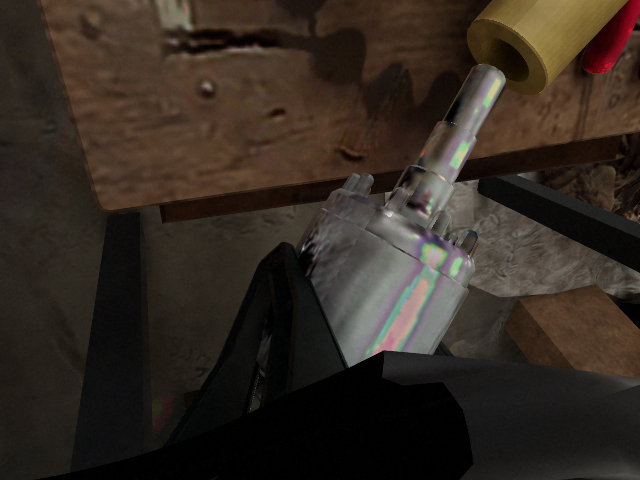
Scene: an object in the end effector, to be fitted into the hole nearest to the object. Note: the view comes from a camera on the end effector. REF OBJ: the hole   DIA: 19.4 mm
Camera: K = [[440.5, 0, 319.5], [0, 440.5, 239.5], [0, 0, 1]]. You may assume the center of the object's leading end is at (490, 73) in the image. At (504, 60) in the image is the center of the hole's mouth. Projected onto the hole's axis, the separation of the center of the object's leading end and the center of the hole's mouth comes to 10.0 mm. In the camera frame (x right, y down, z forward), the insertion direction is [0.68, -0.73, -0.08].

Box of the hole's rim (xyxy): [481, 37, 529, 81]
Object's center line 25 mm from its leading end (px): (450, 143)
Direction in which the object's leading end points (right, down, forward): [0.49, -0.87, -0.04]
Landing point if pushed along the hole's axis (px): (512, 48)
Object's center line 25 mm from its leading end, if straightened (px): (434, 132)
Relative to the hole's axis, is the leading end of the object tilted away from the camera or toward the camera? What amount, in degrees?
2 degrees away
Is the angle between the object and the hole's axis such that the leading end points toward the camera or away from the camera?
Away
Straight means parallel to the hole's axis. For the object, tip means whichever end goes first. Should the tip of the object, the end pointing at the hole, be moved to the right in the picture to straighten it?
Yes
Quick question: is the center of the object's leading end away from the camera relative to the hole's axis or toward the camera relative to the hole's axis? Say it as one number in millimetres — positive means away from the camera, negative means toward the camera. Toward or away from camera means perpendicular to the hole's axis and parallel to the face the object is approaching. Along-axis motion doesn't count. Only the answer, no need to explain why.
-9
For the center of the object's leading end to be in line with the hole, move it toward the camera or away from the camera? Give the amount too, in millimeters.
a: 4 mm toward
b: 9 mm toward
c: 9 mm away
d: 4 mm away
c
